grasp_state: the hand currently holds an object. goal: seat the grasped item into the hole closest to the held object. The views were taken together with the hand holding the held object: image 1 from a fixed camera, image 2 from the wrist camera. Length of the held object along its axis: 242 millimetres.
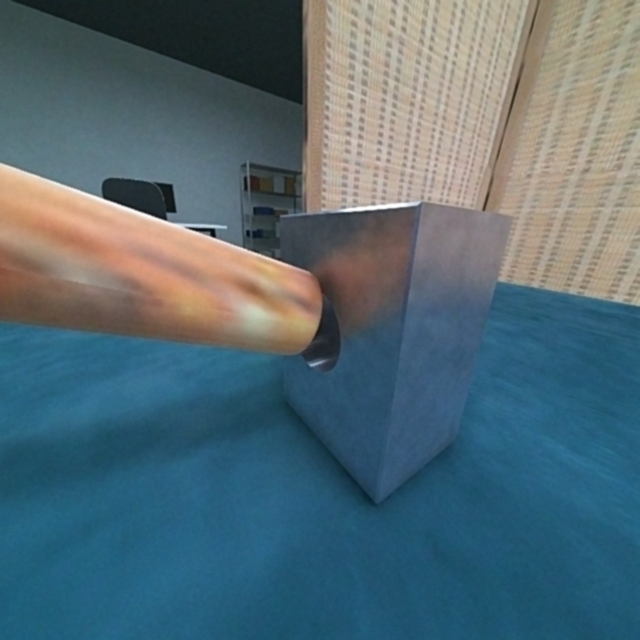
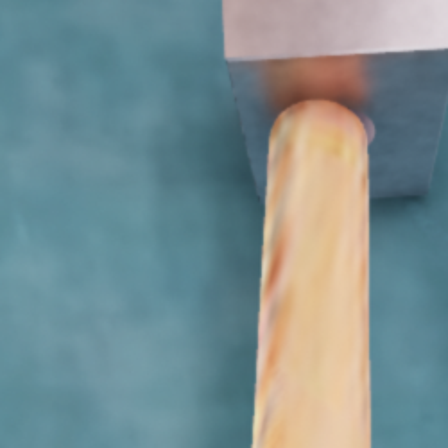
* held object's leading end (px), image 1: [298, 314]
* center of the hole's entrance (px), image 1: [312, 330]
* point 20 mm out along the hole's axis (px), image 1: [252, 344]
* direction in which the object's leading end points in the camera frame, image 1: [0.79, 0.18, 0.58]
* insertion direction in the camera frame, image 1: [0.82, -0.17, 0.55]
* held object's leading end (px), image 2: [318, 139]
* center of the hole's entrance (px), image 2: [324, 135]
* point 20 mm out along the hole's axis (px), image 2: [328, 205]
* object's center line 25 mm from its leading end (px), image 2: [317, 210]
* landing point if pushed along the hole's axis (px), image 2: [317, 123]
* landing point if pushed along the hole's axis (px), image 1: [310, 311]
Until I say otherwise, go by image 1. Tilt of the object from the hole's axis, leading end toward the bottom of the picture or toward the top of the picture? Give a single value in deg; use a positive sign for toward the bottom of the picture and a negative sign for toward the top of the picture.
19.6
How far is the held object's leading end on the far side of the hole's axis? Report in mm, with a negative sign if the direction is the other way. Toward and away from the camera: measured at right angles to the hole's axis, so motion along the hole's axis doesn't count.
-0.7
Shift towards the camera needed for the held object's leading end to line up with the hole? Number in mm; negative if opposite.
-0.7
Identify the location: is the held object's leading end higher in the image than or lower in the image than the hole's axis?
higher
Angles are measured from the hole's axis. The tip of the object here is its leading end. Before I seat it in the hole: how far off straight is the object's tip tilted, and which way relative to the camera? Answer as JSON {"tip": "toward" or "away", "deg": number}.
{"tip": "away", "deg": 5.1}
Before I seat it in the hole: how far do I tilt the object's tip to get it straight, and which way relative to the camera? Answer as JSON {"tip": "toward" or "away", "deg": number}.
{"tip": "toward", "deg": 5.1}
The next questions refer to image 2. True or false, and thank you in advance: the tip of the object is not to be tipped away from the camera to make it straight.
True
